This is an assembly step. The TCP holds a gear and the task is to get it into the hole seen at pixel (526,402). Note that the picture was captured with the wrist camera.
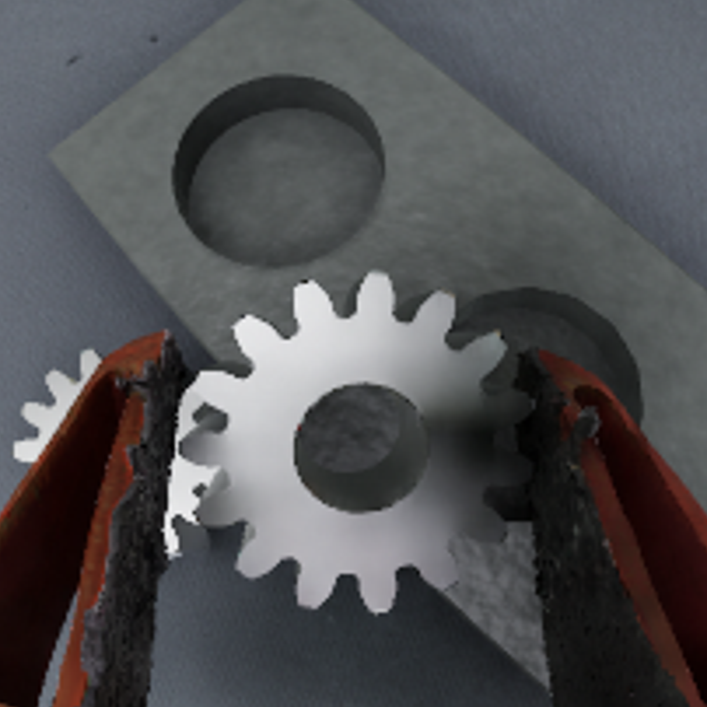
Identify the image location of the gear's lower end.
[348, 423]
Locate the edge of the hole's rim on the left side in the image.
[404, 412]
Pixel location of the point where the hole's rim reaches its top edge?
[514, 287]
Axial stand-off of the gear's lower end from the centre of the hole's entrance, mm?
Unclear from nearly end-on: roughly 21 to 37 mm. A look from the side would help.
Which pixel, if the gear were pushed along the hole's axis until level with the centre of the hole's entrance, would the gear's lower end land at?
[355, 440]
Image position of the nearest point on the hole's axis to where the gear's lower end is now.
[557, 375]
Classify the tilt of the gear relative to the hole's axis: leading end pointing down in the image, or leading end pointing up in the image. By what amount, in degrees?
up, 14 degrees
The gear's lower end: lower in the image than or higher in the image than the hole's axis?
lower
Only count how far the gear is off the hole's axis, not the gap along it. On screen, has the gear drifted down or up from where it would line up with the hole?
Down
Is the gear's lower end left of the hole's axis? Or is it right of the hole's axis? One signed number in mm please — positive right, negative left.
-31.6
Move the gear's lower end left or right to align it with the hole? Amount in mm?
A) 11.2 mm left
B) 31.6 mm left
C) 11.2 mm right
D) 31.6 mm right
D
